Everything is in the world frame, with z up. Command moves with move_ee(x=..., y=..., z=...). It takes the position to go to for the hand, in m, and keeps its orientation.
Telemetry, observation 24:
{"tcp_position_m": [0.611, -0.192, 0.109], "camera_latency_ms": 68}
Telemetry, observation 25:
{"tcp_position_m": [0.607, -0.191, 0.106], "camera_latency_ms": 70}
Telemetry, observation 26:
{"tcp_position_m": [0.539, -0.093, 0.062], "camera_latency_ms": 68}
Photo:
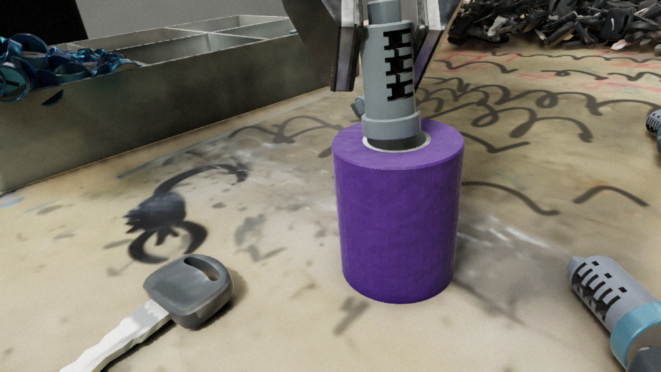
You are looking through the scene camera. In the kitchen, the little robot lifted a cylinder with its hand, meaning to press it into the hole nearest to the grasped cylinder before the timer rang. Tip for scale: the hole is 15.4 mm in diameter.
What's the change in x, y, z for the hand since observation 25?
[-0.068, 0.098, -0.044]
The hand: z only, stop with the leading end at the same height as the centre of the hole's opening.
move_ee(x=0.539, y=-0.093, z=0.059)
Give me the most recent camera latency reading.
68 ms
